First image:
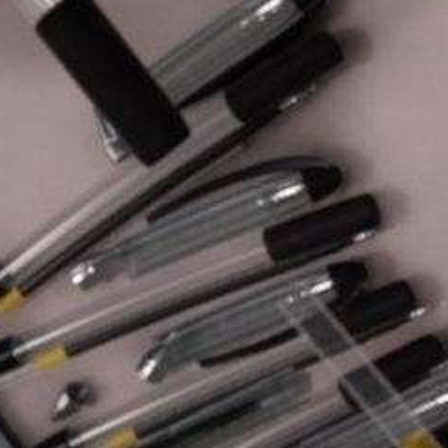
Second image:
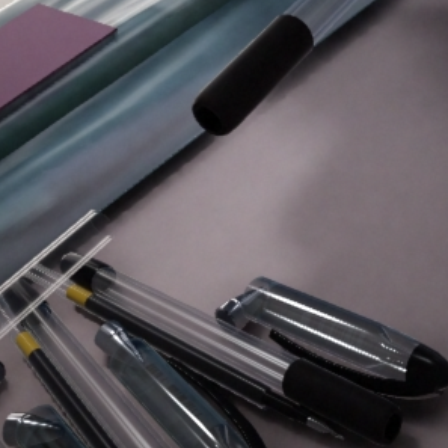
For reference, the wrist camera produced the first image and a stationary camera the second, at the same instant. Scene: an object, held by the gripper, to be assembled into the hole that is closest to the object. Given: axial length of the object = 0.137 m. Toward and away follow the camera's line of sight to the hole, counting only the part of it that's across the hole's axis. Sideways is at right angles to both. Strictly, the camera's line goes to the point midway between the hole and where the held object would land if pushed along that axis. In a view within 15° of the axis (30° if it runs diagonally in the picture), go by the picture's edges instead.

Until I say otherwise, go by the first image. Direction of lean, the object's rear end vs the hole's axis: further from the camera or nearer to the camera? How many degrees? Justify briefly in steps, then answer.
Leading end at (290, 293)
20 mm back along its center line: (370, 388)
If it were straight, that would be at (364, 383)
The difference has a component of 10.1 px nearer to the camera
At about 2.48 px/mm, that's 10.1 / 2.48 = 4.1 mm
Its rear end leans asin(4.1 / 20) = 12° that way, so its leading end points further from the camera
=> 12° nearer
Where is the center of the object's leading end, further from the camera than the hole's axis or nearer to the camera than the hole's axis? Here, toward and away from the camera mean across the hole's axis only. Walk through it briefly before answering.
The first image: leading end at (290, 293), hole at (170, 151)
The second image: leading end at (102, 224), hole at (209, 118)
Let g be the gap along the axis, d the offset away from the first image's camera, and s the offset to the right in the first image
s ≈ 0.3 mm
In the first image it looks 29.0 mm out along the axis: 1.0 g - 0.07 d = 29.0
In the second image it looks -1.5 mm across the axis (right is positive): 0.54 d + 0.84 s = -1.5
Solving: g = 28.8 mm, d = -3.2 mm
=> Nearer
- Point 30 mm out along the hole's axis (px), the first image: (289, 295)
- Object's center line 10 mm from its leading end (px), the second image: (56, 263)
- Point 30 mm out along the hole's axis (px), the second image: (100, 239)
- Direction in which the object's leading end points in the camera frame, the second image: [0.53, -0.49, 0.69]
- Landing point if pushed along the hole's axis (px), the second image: (208, 107)
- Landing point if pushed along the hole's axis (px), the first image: (172, 151)
